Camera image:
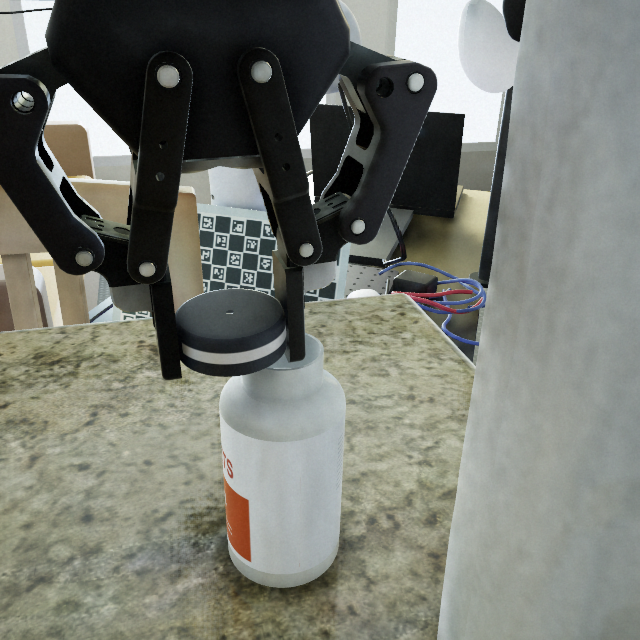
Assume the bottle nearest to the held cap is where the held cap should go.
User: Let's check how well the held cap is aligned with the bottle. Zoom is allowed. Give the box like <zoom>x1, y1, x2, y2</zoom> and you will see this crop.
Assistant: <zoom>70, 220, 380, 530</zoom>
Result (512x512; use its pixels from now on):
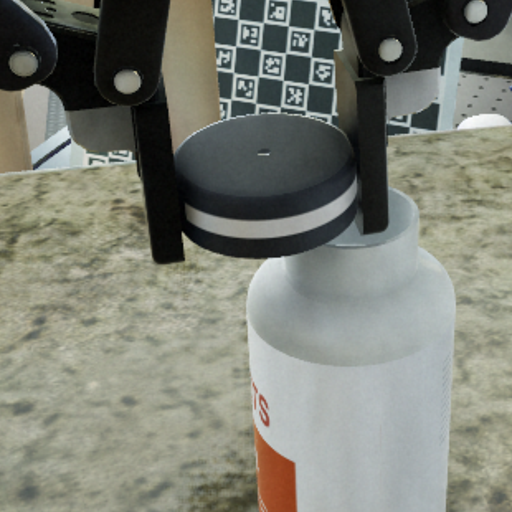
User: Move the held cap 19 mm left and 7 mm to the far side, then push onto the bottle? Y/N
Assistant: No. That move goes the wrong way. Tilt the held cap's tail end 2 degrees to the far side, pivoting on its bottom. Move the held cap 19 mm right and 7 mm to the far side. Then guide it straight on.
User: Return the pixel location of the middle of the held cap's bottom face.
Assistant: (268, 209)
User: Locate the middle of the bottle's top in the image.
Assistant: (351, 212)
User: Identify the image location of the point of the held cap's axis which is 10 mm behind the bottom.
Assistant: (265, 170)
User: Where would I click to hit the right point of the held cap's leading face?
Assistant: (358, 204)
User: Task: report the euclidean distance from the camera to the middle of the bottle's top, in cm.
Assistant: 24.0 cm
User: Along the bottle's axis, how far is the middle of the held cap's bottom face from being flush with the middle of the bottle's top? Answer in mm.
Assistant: 5 mm
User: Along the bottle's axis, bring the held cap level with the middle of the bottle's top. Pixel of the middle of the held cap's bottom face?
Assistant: (269, 230)
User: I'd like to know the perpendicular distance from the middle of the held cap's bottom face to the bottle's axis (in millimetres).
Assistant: 20
